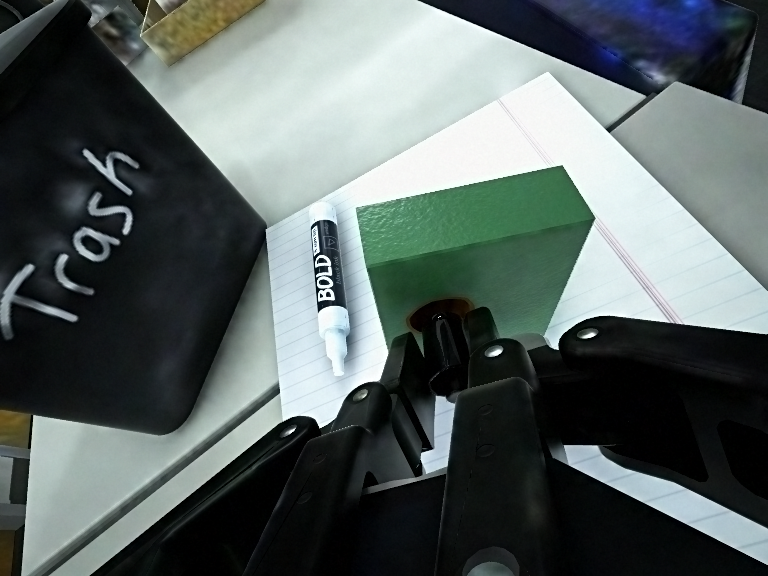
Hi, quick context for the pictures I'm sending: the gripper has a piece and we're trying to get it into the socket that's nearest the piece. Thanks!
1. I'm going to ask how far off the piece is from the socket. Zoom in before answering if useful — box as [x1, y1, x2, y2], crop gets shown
[370, 280, 530, 440]
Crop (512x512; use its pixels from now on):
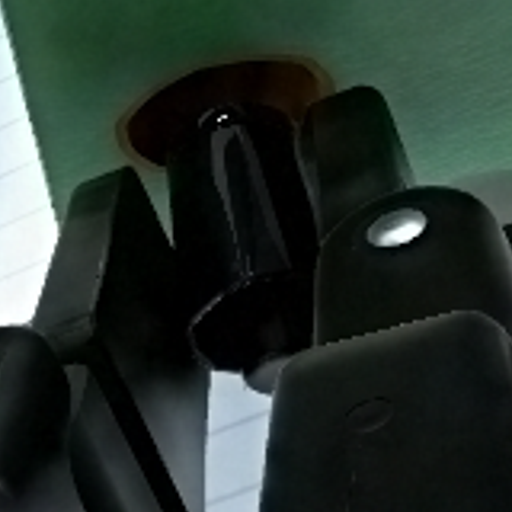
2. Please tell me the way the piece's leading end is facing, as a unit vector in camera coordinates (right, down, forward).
[-0.09, -0.71, 0.70]
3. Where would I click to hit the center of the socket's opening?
x=226, y=117
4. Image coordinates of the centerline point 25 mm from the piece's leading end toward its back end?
x=282, y=346
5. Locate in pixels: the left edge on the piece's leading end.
x=165, y=162
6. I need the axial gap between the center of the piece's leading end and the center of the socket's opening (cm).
0.2 cm
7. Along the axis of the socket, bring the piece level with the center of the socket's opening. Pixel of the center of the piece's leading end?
x=227, y=128
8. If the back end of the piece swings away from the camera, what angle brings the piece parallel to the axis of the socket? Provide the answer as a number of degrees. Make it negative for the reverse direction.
10.5
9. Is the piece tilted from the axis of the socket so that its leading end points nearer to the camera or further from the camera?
further
